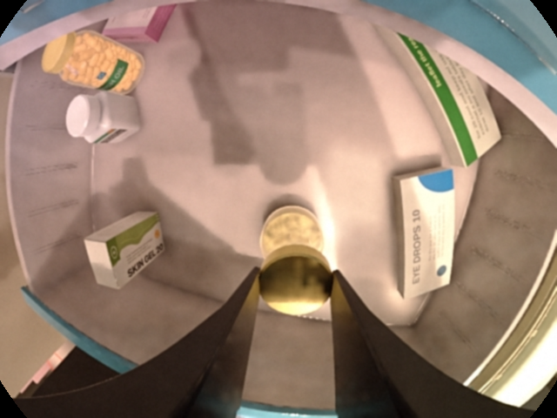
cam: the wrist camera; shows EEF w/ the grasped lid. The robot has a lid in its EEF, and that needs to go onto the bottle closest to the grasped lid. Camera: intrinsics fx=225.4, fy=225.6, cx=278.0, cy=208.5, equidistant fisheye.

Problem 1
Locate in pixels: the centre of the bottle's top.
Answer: (292, 259)

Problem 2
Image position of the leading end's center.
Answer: (295, 276)

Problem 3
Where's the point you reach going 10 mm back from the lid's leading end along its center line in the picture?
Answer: (295, 287)

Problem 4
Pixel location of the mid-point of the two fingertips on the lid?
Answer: (294, 272)

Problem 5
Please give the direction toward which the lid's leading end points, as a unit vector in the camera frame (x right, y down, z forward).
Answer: [0.07, -0.28, 0.96]

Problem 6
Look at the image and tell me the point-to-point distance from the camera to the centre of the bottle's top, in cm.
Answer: 14.5 cm

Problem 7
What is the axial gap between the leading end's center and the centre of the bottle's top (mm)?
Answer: 28.2

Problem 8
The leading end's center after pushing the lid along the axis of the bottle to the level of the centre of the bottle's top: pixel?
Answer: (295, 252)

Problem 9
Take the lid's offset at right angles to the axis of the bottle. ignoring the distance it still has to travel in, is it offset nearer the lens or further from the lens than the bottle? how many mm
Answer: nearer the lens, 4.9 mm

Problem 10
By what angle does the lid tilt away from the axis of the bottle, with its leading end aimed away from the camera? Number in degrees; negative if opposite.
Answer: -1

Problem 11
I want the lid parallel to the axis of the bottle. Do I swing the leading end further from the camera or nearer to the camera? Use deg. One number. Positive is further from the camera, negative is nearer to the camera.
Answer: +1
